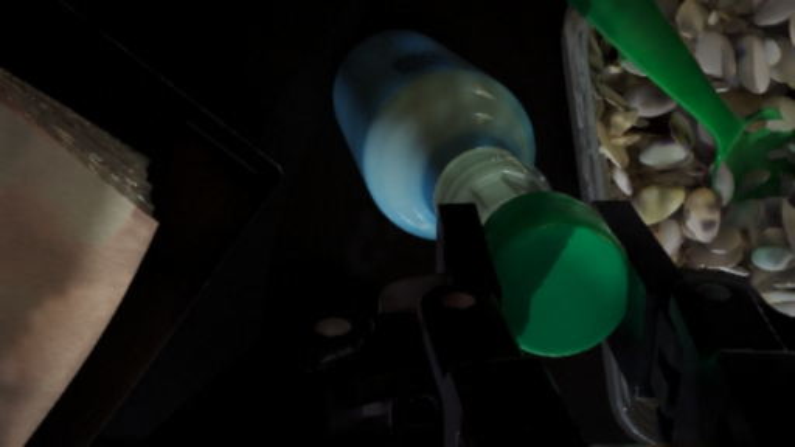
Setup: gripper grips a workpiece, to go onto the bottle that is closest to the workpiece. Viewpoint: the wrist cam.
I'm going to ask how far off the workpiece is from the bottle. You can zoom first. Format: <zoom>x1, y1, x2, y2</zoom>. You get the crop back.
<zoom>400, 120, 620, 340</zoom>
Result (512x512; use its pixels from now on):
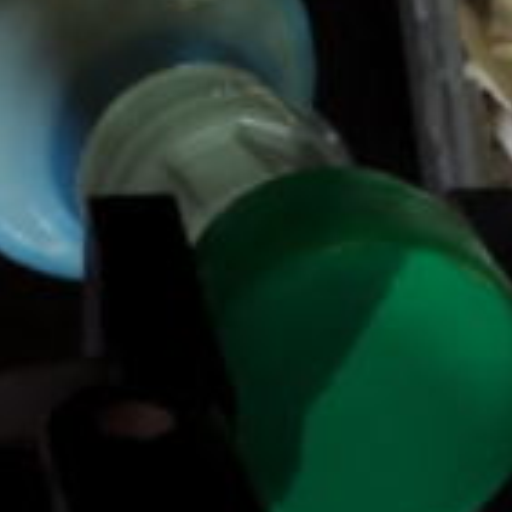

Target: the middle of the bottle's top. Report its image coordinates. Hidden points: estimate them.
[282, 282]

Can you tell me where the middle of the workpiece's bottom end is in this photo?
[326, 315]

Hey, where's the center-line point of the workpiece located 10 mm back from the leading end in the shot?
[350, 357]

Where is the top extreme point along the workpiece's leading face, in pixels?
[333, 164]

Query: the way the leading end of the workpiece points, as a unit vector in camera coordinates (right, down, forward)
[-0.03, -0.29, 0.96]

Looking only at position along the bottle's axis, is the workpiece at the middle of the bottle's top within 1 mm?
no

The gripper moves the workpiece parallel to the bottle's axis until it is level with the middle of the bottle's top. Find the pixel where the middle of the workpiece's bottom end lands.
[280, 263]

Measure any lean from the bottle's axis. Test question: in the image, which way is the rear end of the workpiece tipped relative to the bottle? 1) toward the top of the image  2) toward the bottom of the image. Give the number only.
1

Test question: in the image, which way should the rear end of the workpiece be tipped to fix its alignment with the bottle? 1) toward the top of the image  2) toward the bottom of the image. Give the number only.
2

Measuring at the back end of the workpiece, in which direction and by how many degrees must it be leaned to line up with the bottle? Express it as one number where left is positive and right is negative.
-7°

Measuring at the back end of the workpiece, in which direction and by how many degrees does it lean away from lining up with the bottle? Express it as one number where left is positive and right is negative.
+7°

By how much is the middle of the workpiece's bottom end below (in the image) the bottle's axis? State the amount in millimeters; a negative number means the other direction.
-1.8
